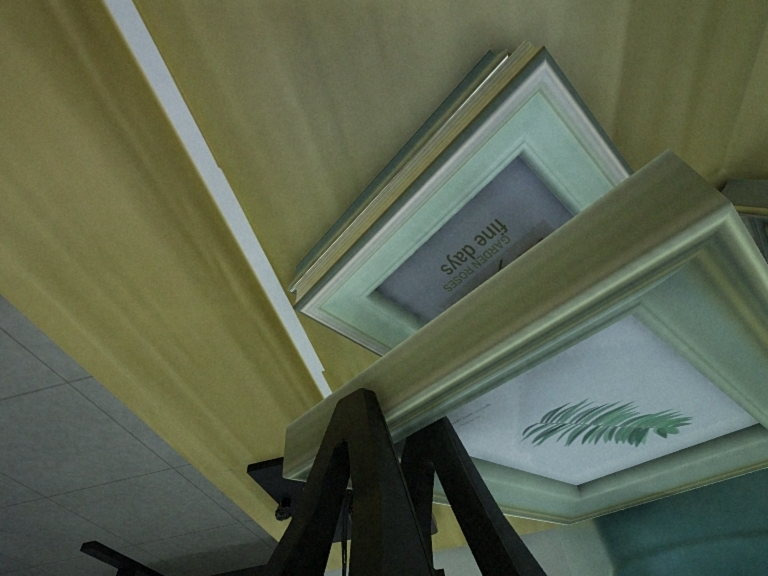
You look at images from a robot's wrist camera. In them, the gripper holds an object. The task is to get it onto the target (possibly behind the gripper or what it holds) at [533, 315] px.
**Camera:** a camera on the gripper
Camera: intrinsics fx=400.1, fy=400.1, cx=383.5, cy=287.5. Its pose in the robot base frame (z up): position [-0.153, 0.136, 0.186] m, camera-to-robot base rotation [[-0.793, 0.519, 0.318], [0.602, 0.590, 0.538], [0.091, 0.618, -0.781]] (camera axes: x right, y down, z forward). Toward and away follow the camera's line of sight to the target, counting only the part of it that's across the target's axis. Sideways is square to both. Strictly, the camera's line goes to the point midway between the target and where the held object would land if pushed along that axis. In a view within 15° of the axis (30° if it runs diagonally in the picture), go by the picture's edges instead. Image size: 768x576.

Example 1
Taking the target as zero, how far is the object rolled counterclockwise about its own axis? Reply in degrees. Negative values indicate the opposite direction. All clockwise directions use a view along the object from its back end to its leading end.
2

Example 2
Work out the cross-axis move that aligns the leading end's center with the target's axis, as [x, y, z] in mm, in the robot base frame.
[-2.5, -5.5, 0.0]

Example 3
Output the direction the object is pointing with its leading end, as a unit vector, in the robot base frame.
[-0.09, -0.12, -0.99]

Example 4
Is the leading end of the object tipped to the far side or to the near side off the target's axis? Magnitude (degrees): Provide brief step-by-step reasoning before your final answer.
If it were straight, the object would be seen about 62° from end-on
It's seen about 69° from end-on
Its back end leans 69 - 62 = 7° to the far side, so its leading end points to the near side
Final answer: 7° to the near side

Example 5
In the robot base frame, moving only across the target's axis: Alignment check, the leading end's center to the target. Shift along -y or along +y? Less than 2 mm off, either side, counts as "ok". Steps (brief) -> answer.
Move right ≈ 2.0 mm, along [-1.00, 0.08, 0.00]
Move to the far side ≈ -5.7 mm, along [0.08, 1.00, 0.00]
y: 2.0 × 0.08 + -5.7 × 1.0 = -5.5 mm
Final answer: -y

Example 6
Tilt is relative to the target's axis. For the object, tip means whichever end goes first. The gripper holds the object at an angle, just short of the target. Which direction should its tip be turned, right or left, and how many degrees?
Left, 5 degrees

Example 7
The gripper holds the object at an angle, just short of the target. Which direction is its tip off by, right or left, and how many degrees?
Right, 5 degrees

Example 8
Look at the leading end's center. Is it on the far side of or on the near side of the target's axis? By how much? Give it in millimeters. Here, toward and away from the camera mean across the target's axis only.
5.7 mm to the far side

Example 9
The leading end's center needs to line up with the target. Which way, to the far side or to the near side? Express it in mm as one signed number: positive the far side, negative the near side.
-5.7

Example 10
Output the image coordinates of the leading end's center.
(581, 409)

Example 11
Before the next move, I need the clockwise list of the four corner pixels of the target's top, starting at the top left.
(548, 52), (737, 318), (527, 438), (295, 311)

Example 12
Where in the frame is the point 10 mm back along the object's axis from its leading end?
(592, 432)

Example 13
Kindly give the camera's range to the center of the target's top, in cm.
21.7 cm

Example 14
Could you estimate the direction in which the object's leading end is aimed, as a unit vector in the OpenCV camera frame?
[-0.09, -0.73, 0.68]

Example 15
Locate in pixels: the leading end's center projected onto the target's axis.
(582, 401)

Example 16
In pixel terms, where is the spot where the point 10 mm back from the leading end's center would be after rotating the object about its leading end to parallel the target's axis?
(593, 431)

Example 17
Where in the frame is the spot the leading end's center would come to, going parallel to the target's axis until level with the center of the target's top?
(533, 323)
